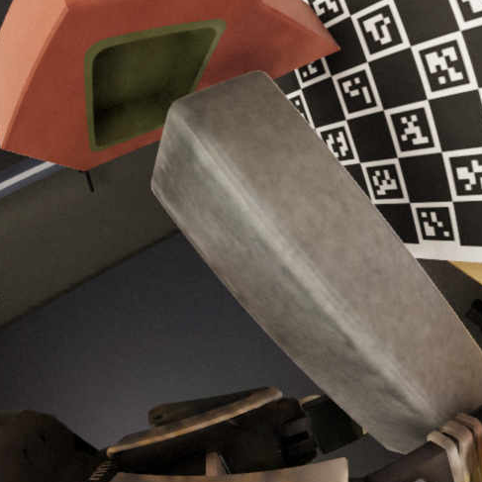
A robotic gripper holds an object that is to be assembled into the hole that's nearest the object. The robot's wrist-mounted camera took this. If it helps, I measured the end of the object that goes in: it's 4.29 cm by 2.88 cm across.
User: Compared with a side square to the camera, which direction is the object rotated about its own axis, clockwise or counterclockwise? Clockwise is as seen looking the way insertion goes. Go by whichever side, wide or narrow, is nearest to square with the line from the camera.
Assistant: Clockwise
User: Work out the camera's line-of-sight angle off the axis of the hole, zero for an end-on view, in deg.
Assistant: 60.7
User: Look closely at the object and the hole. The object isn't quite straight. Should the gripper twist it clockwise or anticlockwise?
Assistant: anticlockwise
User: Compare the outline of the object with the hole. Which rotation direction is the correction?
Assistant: Counterclockwise
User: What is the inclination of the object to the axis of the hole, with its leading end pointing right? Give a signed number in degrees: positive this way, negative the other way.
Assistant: -8.0
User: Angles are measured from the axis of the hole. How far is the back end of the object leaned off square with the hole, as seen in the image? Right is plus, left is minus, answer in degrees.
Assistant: 8.0°
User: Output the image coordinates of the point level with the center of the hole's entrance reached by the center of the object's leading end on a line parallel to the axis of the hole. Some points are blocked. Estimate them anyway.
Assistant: (174, 86)
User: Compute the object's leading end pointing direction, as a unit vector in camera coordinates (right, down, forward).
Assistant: [-0.63, -0.78, -0.02]
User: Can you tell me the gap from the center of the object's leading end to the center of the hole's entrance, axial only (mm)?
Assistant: 14.8
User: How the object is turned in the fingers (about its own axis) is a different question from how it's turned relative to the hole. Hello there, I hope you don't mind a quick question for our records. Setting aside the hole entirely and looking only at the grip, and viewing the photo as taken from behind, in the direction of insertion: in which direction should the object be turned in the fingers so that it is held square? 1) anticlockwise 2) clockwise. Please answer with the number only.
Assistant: 1
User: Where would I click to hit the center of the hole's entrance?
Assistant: (146, 93)
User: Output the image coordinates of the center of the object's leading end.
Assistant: (196, 128)
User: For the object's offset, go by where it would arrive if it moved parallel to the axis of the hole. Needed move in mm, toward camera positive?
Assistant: 4.1 mm
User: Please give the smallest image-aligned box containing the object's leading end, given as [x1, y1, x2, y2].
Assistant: [147, 63, 262, 184]
